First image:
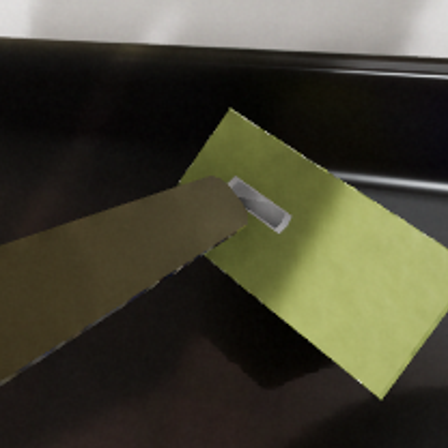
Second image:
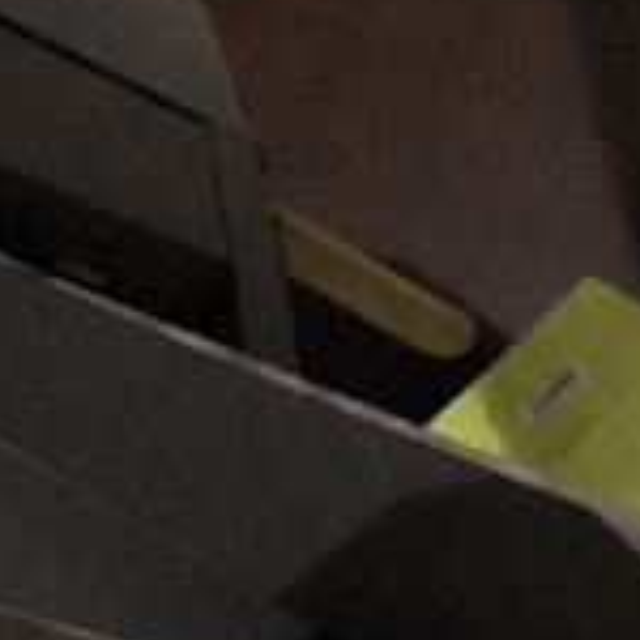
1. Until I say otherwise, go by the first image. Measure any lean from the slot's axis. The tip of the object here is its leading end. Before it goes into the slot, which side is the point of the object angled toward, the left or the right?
It's angled toward the right.

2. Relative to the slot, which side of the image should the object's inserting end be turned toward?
Left

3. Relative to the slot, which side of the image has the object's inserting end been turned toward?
Right

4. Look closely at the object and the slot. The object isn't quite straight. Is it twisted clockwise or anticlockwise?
clockwise

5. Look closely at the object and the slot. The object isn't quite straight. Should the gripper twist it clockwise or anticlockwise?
anticlockwise

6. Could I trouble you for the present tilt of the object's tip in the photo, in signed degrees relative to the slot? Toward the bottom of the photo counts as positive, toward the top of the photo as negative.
-10°

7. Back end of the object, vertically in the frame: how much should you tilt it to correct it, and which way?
10°, up
